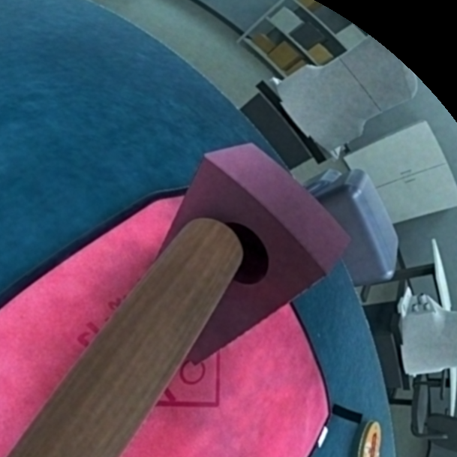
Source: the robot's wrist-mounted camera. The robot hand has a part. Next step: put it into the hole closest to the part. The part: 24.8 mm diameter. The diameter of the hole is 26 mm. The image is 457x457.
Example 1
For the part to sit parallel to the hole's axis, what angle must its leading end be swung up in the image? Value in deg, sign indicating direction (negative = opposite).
-14
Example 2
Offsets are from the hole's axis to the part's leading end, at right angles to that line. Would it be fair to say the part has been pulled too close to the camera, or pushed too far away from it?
pushed
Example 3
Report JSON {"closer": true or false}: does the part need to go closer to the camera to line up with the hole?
{"closer": true}
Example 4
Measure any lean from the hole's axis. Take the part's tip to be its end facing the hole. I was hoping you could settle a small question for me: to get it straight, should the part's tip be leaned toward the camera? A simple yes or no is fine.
Yes
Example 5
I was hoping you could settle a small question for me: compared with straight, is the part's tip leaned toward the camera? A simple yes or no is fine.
No
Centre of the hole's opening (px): [238, 254]
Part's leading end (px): [213, 243]
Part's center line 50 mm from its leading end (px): [145, 340]
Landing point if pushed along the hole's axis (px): [218, 240]
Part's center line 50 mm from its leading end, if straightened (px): [115, 311]
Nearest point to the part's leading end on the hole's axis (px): [234, 257]
